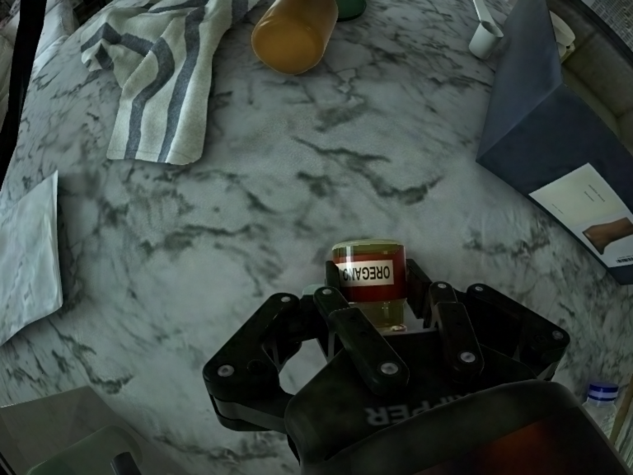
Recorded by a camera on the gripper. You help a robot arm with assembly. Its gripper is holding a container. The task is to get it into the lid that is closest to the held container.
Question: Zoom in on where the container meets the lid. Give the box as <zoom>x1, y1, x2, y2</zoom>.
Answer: <zoom>300, 220, 430, 350</zoom>
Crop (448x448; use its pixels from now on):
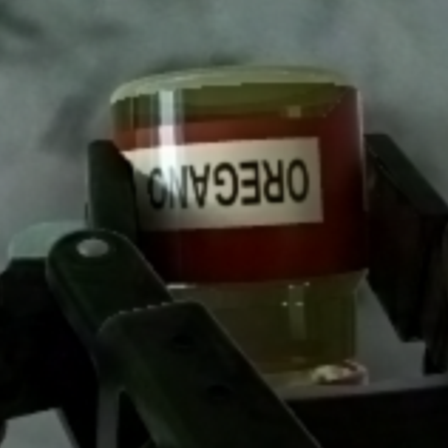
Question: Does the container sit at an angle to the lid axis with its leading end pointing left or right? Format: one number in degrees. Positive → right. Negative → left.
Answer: 1
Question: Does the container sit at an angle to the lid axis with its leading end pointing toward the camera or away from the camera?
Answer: Away
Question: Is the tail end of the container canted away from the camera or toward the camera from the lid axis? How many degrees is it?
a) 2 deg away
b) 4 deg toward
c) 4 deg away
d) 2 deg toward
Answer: d
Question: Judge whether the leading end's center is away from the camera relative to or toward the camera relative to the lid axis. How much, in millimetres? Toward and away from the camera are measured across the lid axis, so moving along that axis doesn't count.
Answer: Can't tell exactly from this view: somewhere between 7 mm toward and 8 mm away. A closer look or another angle would help.
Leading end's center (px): [244, 356]
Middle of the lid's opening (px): [244, 372]
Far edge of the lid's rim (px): [244, 358]
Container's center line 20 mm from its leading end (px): [240, 243]
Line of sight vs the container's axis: 81 deg
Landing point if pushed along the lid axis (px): [245, 374]
